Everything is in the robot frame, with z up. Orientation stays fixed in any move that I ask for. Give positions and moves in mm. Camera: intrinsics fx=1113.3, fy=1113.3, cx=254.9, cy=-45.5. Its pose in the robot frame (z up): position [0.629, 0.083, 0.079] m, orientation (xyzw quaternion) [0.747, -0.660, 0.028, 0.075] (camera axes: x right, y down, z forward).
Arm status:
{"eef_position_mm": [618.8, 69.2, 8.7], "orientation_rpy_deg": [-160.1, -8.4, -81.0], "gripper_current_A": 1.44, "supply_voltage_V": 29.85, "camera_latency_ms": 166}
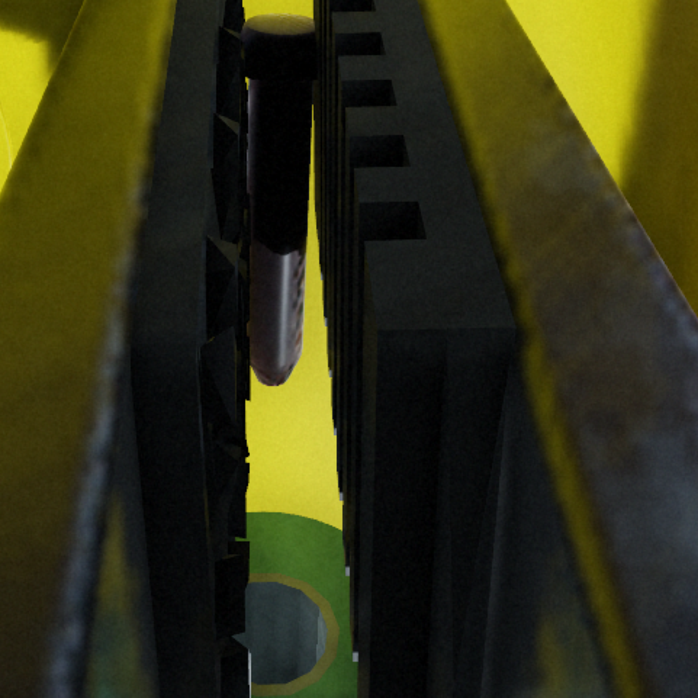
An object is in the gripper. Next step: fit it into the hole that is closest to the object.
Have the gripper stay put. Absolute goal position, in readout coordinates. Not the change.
[618.8, 69.2, 8.7]
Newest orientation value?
[-160.1, -8.4, -81.0]
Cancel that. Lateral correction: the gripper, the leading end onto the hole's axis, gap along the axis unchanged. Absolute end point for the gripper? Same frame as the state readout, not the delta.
[617.2, 69.9, 15.1]
